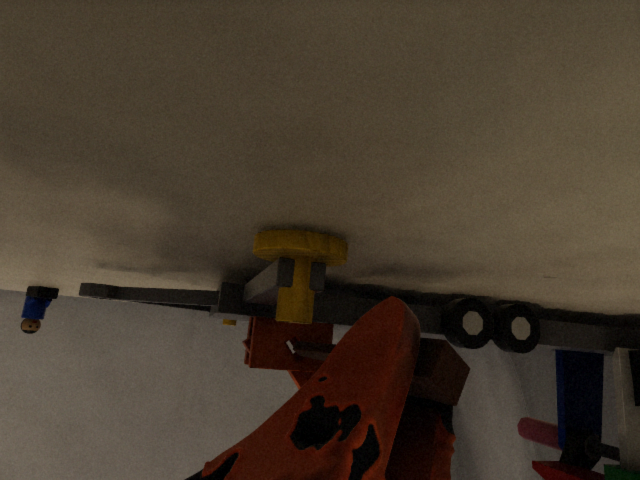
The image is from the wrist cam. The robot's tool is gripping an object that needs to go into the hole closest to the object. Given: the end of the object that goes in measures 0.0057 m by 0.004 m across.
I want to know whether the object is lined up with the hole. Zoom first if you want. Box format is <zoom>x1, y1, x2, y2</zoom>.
<zoom>260, 300, 360, 400</zoom>
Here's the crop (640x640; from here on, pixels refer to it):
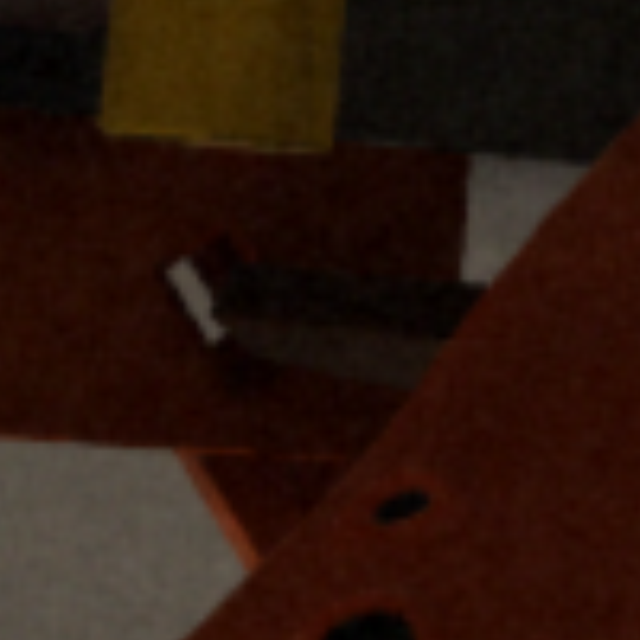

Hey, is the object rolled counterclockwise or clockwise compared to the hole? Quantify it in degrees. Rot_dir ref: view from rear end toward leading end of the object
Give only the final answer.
counterclockwise, 20°

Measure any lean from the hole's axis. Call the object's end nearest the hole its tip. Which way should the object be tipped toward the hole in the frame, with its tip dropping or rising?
dropping

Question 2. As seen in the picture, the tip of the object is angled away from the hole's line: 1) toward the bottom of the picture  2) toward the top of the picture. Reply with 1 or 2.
2

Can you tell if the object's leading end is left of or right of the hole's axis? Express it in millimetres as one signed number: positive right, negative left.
0.2

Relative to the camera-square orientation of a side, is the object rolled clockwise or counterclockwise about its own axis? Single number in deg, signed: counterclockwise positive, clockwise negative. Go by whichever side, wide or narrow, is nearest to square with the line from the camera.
-27

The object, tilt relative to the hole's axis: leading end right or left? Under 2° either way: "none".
left

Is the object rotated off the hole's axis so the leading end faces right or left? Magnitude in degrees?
left, 22°
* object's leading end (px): [245, 308]
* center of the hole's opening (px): [234, 310]
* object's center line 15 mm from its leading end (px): [393, 332]
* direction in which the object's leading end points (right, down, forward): [-0.61, 0.10, 0.78]

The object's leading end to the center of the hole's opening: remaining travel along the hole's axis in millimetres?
Unclear when looking along the axis: about 0 to 6 mm. A side view would settle it.
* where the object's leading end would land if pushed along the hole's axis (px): [237, 307]
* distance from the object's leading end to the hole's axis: 0.3 mm
